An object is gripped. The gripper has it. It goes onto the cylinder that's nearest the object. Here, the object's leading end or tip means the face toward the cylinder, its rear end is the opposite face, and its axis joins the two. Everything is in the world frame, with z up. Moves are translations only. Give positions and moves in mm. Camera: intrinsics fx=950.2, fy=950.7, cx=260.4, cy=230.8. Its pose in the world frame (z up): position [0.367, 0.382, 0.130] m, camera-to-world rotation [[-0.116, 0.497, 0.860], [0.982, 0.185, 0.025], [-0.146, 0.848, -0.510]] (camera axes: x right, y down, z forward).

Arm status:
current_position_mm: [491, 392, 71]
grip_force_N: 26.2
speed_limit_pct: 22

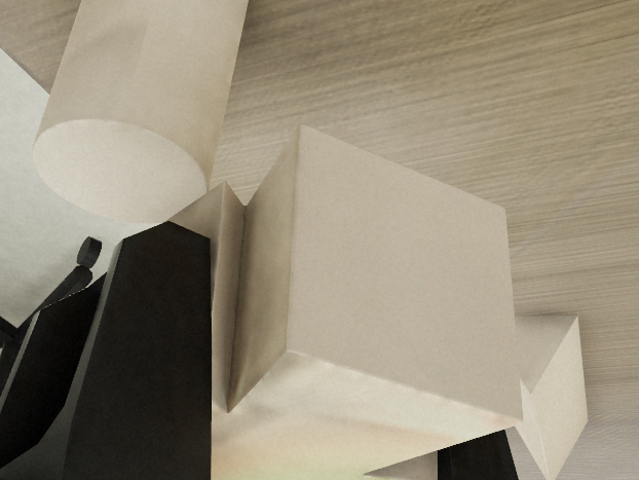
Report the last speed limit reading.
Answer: 22%
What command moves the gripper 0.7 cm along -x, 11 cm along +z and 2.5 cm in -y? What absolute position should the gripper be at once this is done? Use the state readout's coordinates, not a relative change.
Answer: [484, 367, 181]
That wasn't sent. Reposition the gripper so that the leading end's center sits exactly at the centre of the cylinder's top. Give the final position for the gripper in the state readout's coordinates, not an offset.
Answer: [500, 363, 55]
